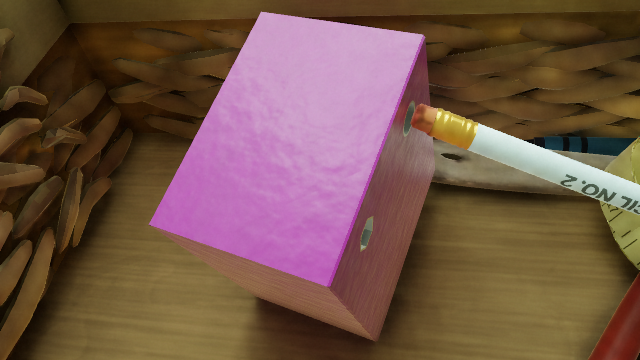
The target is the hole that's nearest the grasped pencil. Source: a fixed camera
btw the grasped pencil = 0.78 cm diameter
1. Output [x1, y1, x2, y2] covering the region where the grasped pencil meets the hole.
[390, 50, 520, 180]
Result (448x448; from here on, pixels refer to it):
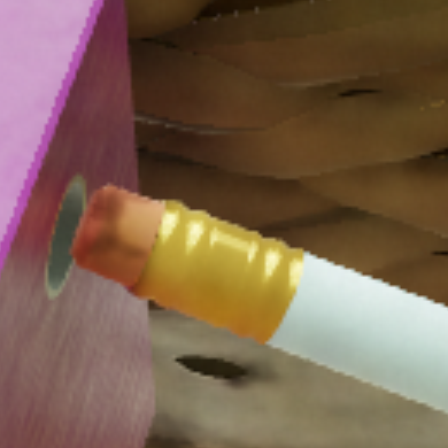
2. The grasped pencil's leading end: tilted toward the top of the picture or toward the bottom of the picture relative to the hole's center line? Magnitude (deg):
9° up
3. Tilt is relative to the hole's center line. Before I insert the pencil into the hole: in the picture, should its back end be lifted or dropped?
Lifted
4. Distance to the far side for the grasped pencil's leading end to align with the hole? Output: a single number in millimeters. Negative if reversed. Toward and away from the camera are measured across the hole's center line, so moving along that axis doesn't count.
2.8
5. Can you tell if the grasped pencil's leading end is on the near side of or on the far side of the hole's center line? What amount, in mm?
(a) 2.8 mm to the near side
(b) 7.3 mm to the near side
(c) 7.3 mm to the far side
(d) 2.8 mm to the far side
a
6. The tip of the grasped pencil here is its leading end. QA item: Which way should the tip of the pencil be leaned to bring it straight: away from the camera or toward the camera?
The tip should be leaned 20° away from the camera.
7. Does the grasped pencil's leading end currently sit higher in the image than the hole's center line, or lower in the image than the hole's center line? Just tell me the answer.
Higher
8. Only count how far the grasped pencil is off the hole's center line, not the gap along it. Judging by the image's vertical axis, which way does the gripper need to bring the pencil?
Down
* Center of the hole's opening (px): [66, 236]
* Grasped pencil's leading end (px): [83, 221]
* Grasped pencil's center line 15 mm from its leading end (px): [268, 292]
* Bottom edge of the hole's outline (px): [53, 291]
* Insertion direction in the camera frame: [-0.90, -0.24, 0.36]
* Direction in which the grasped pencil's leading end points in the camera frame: [-0.93, -0.36, 0.00]
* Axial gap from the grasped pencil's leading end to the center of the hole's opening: 1.7 mm
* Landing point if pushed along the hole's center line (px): [62, 217]
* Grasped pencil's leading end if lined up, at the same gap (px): [87, 241]
